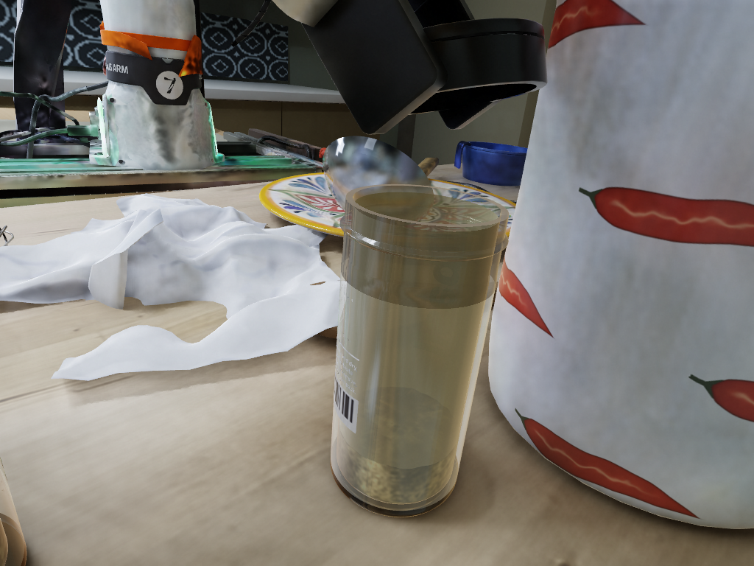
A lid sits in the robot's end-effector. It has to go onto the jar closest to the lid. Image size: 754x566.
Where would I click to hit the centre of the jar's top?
(426, 202)
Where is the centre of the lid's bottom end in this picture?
(446, 101)
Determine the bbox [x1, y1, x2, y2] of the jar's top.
[345, 184, 508, 226]
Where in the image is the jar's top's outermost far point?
(429, 185)
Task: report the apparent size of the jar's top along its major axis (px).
164 px
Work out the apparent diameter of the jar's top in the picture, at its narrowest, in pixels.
38 px
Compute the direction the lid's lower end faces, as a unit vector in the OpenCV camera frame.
[0.13, 0.96, 0.25]
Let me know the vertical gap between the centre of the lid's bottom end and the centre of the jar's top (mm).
26.5 mm
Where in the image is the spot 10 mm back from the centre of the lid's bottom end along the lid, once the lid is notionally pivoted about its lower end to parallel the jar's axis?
(451, 60)
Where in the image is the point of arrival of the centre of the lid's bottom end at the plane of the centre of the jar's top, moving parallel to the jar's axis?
(433, 199)
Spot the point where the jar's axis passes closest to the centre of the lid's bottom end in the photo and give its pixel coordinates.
(439, 101)
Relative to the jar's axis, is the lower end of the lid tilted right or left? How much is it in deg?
Right, 13°
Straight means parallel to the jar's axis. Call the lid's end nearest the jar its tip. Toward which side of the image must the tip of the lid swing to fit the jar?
Left
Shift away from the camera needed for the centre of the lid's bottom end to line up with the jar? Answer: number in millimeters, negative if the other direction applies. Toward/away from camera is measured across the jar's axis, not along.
-3.9
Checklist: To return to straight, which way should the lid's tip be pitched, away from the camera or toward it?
The tip should be pitched 8° away from the camera.
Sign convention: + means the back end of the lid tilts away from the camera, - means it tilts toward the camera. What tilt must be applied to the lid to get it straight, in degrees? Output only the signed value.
-8
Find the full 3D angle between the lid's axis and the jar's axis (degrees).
15°
